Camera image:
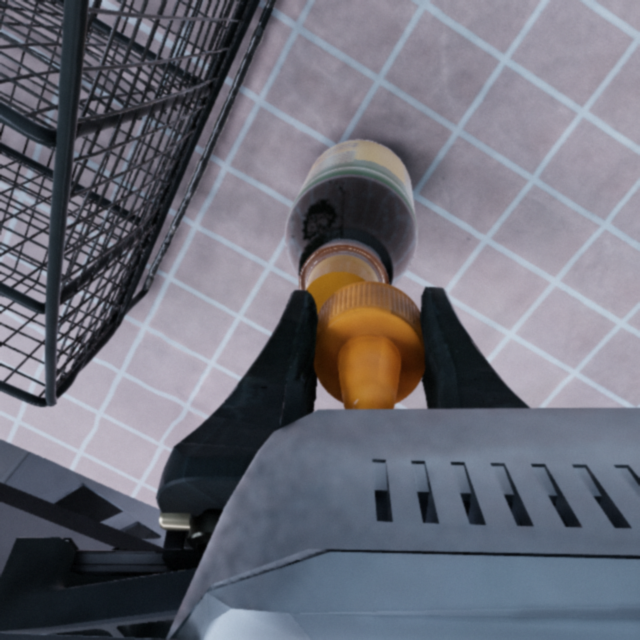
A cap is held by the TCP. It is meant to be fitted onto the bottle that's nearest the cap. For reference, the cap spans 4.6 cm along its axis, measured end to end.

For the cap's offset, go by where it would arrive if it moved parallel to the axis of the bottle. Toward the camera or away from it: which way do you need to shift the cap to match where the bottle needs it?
Away
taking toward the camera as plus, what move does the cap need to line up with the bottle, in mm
-3 mm
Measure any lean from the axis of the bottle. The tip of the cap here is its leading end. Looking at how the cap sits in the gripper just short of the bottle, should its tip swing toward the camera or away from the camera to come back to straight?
Its tip should swing 4.2° toward the camera.
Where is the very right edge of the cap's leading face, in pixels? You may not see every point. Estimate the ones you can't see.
[423, 337]
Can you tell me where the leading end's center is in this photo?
[369, 332]
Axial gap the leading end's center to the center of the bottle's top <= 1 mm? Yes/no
No
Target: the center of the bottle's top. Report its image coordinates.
[340, 308]
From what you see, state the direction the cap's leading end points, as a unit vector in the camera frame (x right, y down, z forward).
[0.08, -0.37, 0.92]
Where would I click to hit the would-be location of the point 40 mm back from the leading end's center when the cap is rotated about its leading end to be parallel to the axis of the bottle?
[365, 410]
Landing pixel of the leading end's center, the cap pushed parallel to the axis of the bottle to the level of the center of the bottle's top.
[370, 303]
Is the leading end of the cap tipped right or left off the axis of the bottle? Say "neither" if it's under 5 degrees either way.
neither
